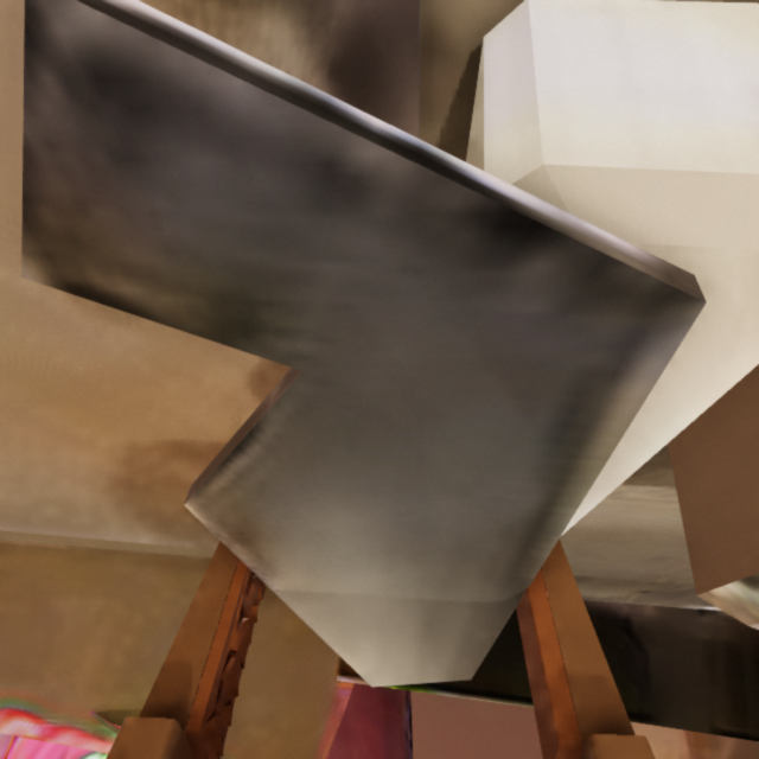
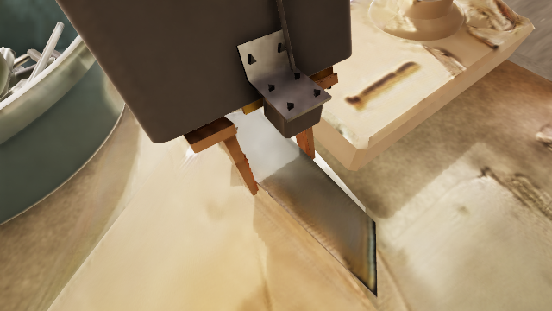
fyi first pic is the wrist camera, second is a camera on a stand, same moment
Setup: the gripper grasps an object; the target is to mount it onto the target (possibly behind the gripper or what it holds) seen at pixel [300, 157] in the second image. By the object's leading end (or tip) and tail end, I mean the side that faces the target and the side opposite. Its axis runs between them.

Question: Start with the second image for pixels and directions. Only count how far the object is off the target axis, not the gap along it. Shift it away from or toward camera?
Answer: Away
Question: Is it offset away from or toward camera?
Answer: Toward
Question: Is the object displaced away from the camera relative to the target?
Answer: No
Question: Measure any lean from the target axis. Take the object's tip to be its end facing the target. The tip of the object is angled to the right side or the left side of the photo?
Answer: It is angled to the right side.
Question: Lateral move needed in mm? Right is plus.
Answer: 15.2 mm
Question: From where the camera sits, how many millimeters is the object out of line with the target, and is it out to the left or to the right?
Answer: 15.2 mm, to the left
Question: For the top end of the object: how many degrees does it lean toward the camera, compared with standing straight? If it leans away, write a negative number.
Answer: -8°
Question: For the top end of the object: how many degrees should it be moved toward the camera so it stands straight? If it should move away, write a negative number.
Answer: +8°
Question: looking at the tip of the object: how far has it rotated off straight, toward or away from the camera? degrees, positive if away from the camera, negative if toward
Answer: -8°
